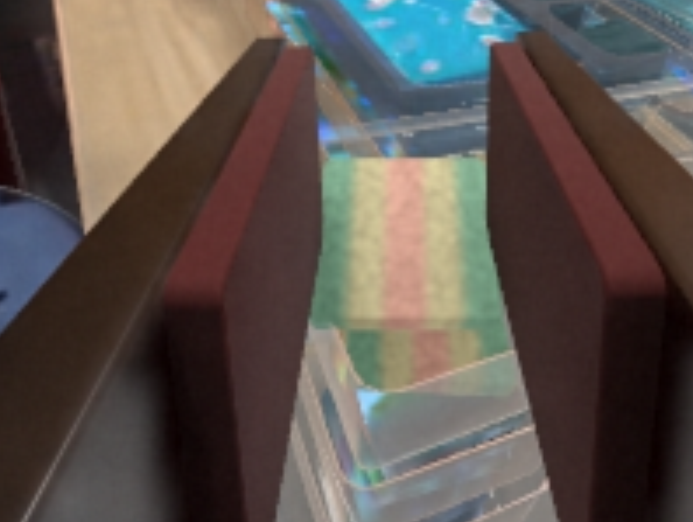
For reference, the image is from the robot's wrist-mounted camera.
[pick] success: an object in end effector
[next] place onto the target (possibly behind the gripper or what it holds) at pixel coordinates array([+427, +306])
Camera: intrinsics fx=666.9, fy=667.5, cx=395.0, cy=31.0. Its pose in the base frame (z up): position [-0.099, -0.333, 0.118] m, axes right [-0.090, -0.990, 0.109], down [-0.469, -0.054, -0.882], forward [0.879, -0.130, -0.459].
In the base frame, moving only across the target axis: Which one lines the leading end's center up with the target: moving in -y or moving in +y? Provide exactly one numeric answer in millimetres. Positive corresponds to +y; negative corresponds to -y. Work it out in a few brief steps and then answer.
Move right ≈ 4.1 mm, along [-0.25, -0.97, 0.00]
Move away from the camera ≈ 3.8 mm, along [0.97, -0.25, 0.00]
y: 4.1 × -0.97 + 3.8 × -0.25 = -4.9 mm
Answer: -4.9

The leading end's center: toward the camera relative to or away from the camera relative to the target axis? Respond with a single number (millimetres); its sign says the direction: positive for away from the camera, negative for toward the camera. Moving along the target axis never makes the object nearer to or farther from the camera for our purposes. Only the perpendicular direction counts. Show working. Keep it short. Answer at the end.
Leading end at (404,242), target at (427,306)
Gap along the axis ≈ 14.1 mm
Pushed straight on, it lands at (392,323)
Its miss has a component of 24.2 px toward the camera
Scale that way ≈ 6.33 px/mm
Offset = 24.2 / 6.33 = 3.8 mm
Answer: -3.8

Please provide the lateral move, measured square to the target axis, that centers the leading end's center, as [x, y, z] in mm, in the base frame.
[2.7, -4.9, 0.0]

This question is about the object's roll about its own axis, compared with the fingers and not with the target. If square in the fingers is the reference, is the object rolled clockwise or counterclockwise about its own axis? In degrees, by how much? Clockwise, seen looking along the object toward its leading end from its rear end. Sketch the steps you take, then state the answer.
Across its leading end, its midline runs from (318,242) to (492,242)
Square in the fingers, that would run from (317,244) to (491,240)
So it's rolled about 1° clockwise
Answer: Clockwise, 1°

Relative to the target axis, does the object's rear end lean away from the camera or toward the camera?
Toward

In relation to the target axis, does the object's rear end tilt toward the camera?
Yes

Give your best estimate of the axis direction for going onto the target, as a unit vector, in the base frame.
[0.00, 0.00, -1.00]

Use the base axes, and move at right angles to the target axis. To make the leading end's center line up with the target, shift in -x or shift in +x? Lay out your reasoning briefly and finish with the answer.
Move right ≈ 4.1 mm, along [-0.25, -0.97, 0.00]
Move away from the camera ≈ 3.8 mm, along [0.97, -0.25, 0.00]
x: 4.1 × -0.25 + 3.8 × 0.97 = 2.7 mm
Answer: +x

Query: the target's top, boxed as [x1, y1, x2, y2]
[345, 240, 520, 385]

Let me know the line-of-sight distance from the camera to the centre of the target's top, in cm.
9.6 cm

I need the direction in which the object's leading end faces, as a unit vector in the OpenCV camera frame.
[0.01, 0.76, 0.65]
